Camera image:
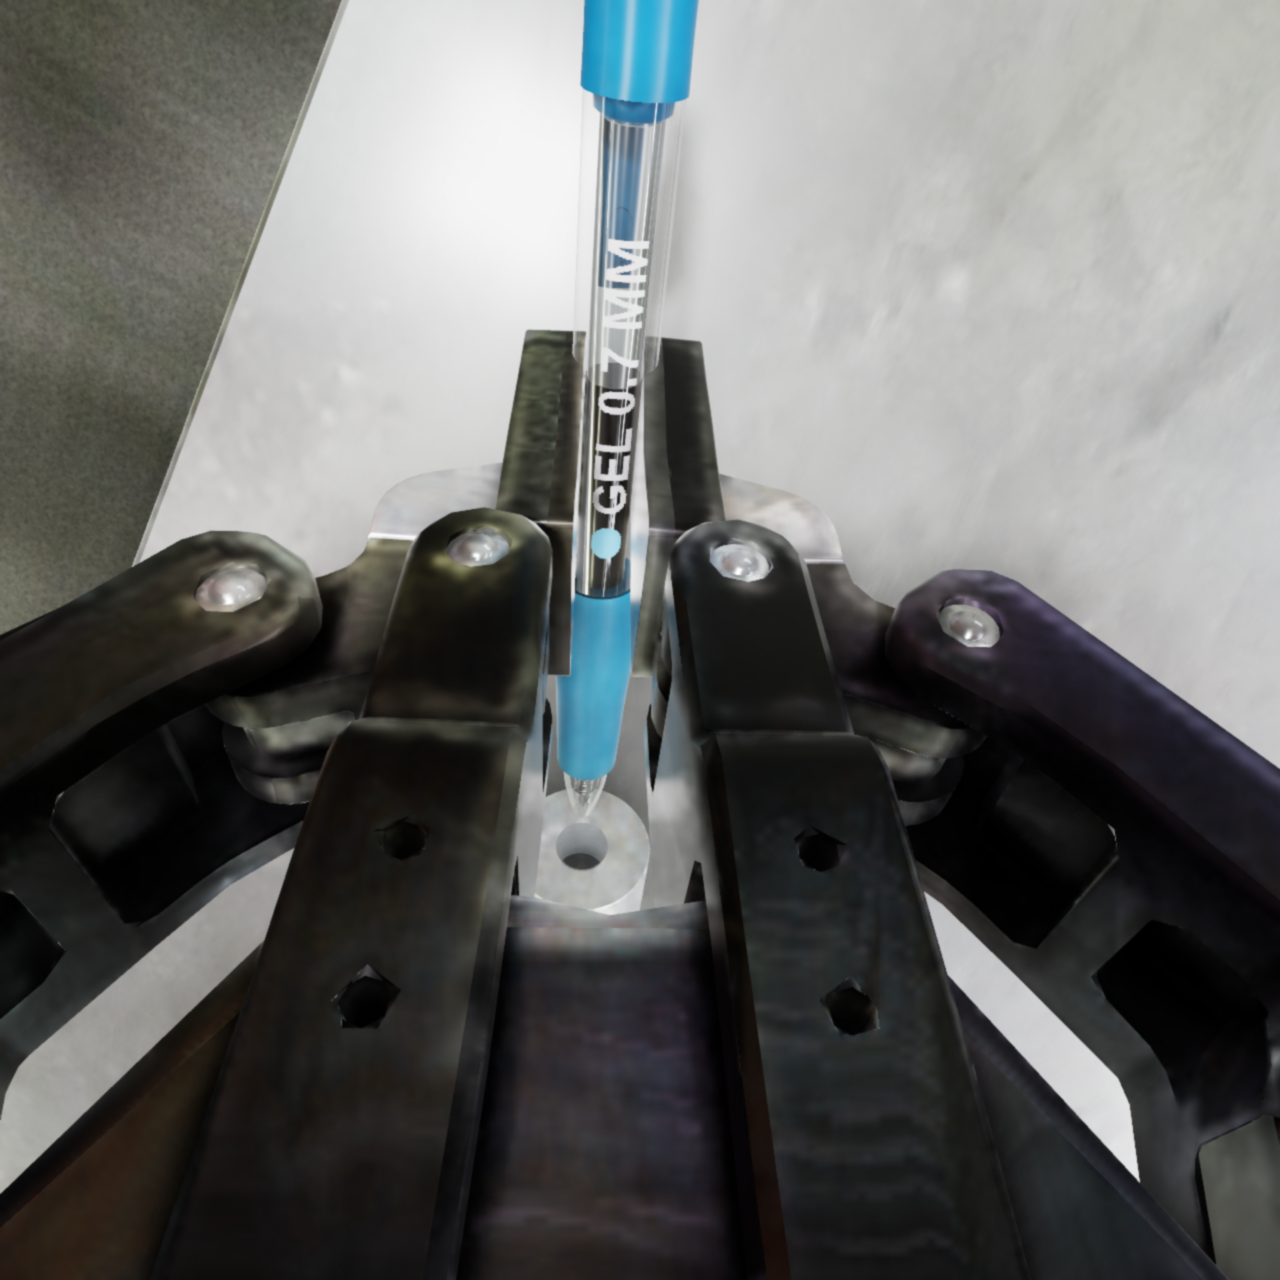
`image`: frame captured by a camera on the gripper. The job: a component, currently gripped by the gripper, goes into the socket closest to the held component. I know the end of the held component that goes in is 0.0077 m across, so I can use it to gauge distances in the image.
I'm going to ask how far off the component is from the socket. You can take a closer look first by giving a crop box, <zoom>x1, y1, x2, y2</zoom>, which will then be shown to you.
<zoom>460, 700, 700, 940</zoom>
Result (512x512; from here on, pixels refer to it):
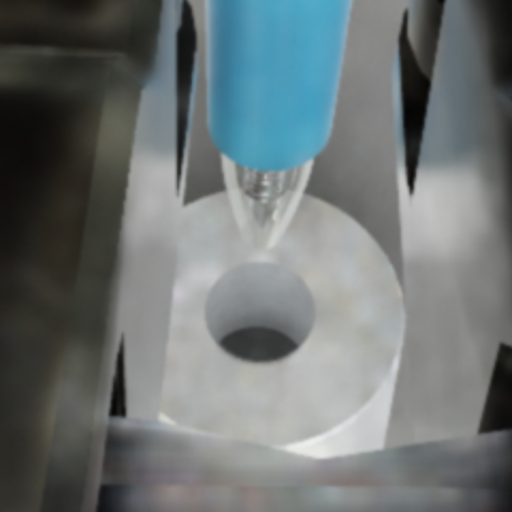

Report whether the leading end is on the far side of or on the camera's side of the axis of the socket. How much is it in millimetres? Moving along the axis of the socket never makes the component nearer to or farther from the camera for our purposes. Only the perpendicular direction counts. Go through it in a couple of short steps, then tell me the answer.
Leading end at [261, 232], socket at [260, 311]
Gap along the axis ≈ 9.1 mm
Pushed straight in, it lands at [258, 284]
Its miss has a component of 26.1 px away from the camera
Scale that way ≈ 10.33 px/mm
Offset = 26.1 / 10.33 = 2.5 mm
So: Far side, 2.5 mm

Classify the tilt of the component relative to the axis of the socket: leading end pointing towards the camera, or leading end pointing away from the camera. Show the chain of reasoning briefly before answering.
Leading end at [261, 232]
20 mm back along its center line: [273, 76]
If it were straight, that would be at [269, 100]
The difference has a component of 25.0 px away from the camera
At about 10.85 px/mm, that's 25.0 / 10.85 = 2.3 mm
Its back end leans asin(2.3 / 20) = 7° that way, so its leading end points towards the camera
So: Towards
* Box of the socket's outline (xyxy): [204, 261, 315, 362]
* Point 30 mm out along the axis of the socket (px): [271, 122]
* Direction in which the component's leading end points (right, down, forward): [-0.09, 0.73, 0.68]
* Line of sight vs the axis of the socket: 27°
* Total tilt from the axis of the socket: 7°
